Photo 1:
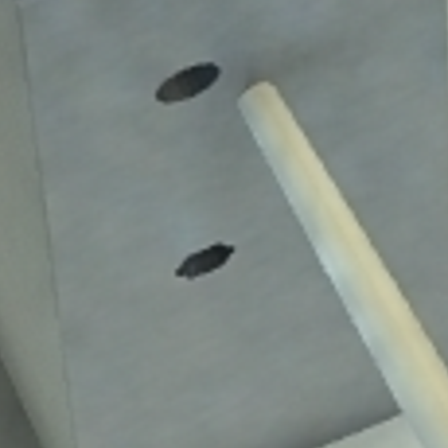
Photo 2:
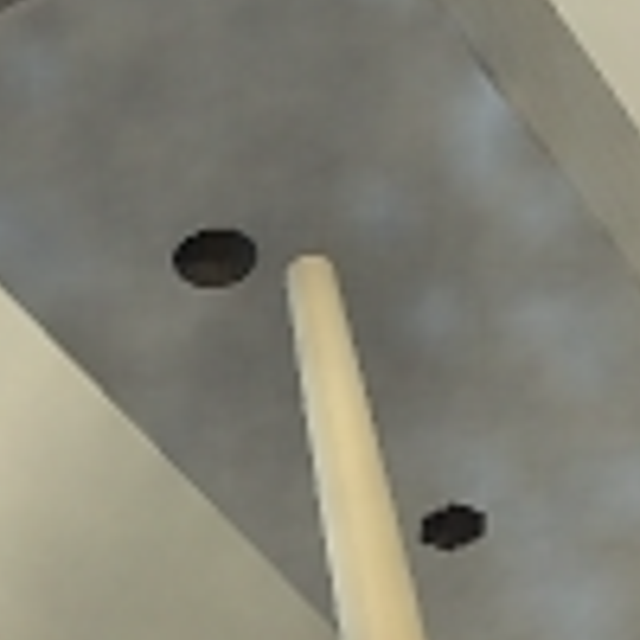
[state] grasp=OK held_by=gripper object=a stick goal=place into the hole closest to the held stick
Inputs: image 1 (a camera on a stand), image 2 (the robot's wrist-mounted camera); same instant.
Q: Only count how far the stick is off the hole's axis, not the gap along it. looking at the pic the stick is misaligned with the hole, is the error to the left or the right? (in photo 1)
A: to the right
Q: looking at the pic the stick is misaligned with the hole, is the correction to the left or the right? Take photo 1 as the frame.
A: to the left
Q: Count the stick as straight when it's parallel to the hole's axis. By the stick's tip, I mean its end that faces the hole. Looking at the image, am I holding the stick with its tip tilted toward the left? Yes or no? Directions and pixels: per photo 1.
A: Yes
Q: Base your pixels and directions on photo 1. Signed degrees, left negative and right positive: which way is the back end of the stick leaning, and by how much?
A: +4°
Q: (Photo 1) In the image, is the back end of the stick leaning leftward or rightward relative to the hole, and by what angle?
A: Rightward, 4°
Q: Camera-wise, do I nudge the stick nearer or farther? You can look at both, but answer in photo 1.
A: nearer
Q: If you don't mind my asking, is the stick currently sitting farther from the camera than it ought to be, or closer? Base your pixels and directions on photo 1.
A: farther
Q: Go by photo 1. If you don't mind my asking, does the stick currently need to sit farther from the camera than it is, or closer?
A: closer
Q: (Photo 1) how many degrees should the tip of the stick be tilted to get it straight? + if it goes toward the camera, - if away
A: +5°
